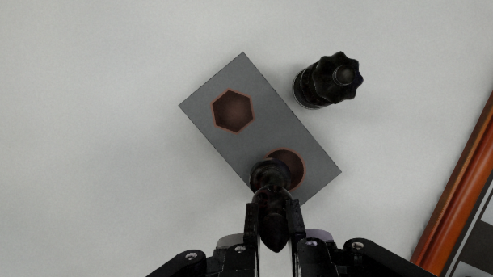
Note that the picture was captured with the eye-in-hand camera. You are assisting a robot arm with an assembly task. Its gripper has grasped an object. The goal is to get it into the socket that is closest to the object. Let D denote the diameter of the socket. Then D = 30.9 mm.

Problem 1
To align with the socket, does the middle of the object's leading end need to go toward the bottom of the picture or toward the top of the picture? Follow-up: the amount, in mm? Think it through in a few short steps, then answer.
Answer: Leading end at (270, 177), socket at (282, 170)
Gap along the axis ≈ 4.4 mm
Pushed straight in, it lands at (270, 175)
Its miss has a component of 5.1 px toward the bottom of the picture
Scale that way ≈ 1.35 px/mm
Offset = 5.1 / 1.35 = 3.8 mm
Answer: Up, 3.8 mm
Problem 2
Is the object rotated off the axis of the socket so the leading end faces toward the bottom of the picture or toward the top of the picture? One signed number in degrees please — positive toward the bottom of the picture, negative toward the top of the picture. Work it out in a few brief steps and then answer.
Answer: Leading end at (270, 177)
50 mm back along its center line: (271, 211)
If it were straight, that would be at (270, 195)
The difference has a component of 16.4 px toward the bottom of the picture
At about 1.71 px/mm, that's 16.4 / 1.71 = 9.6 mm
Its rear end leans asin(9.6 / 50) = 11° that way, so its leading end points toward the top of the picture
Answer: -11
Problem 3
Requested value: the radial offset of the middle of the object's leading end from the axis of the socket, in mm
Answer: 10.0 mm
